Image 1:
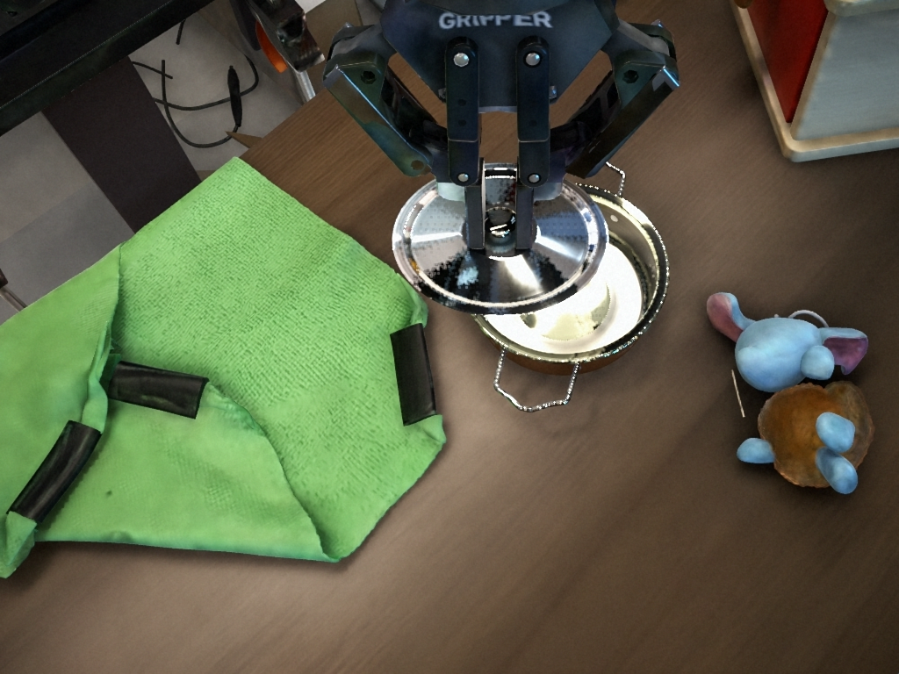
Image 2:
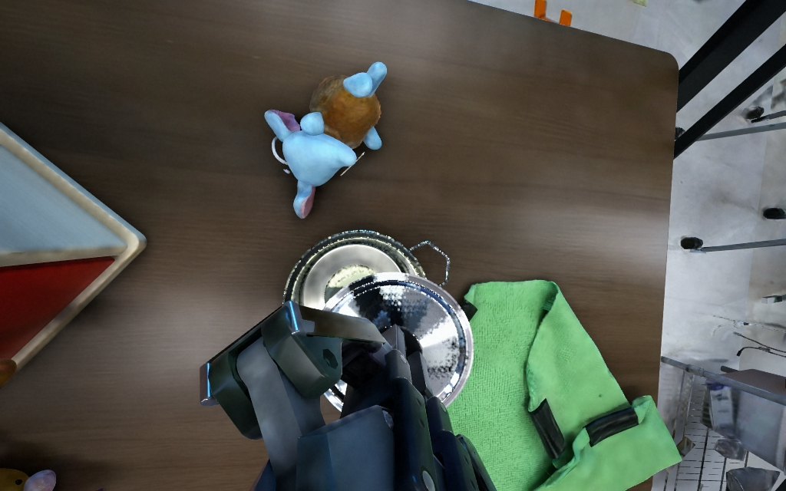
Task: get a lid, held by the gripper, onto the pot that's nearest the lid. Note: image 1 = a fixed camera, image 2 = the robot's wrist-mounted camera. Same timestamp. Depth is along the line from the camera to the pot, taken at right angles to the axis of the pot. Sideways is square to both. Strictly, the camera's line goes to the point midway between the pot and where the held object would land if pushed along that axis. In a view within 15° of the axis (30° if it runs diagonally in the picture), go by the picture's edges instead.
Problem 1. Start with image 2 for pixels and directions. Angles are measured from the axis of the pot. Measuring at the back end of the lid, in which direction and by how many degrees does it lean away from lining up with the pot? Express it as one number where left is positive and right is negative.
+13°
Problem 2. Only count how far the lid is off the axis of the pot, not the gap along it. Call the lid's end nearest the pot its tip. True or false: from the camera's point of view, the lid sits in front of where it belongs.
False
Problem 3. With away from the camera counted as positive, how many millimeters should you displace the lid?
-29 mm
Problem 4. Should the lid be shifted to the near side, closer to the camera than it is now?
Yes
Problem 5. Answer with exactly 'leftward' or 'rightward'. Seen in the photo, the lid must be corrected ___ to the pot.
leftward
